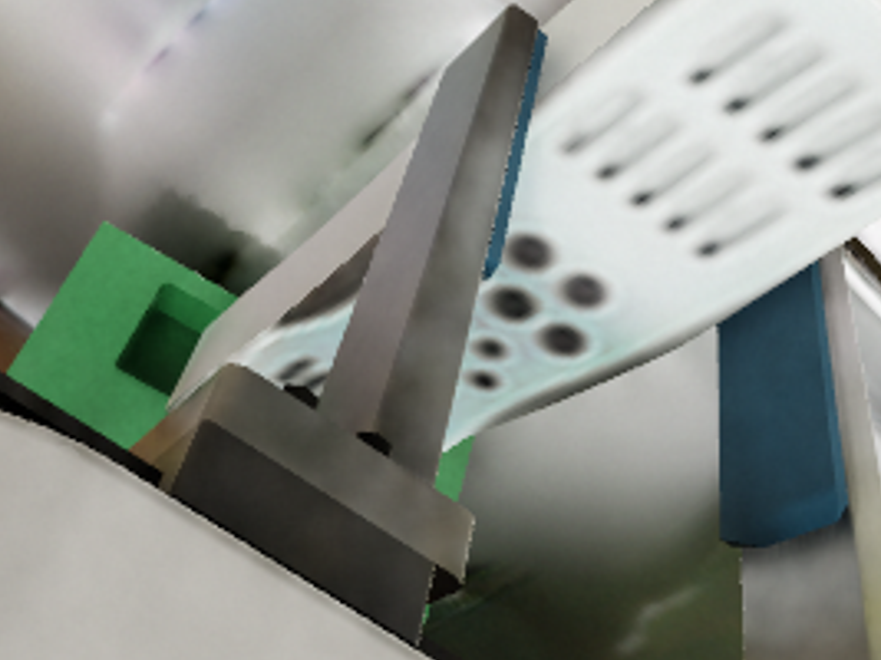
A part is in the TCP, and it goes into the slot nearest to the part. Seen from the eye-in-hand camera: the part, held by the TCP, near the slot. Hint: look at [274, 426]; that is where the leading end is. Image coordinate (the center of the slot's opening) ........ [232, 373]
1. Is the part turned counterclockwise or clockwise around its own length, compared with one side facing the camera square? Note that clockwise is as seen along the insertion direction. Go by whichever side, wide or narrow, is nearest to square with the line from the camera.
Counterclockwise
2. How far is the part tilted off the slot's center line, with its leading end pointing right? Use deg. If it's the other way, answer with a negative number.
-9.9
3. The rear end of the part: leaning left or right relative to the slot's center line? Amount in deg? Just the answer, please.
Right, 9.9°
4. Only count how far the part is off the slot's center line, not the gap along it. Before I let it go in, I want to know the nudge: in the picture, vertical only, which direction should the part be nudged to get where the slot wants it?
Up
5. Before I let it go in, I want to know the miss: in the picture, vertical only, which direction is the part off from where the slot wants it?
Down
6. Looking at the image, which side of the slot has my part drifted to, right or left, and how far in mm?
Right, 9.9 mm
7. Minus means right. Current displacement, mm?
-9.9 mm
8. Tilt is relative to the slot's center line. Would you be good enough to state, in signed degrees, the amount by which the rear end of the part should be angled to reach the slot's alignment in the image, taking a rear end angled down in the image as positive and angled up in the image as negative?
+5.7°
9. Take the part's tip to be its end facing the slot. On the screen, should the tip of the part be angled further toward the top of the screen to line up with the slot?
Yes
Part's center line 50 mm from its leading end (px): [389, 344]
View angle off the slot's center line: 26.0°
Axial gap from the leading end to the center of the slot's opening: 6.1 mm
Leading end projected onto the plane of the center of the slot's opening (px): [265, 433]
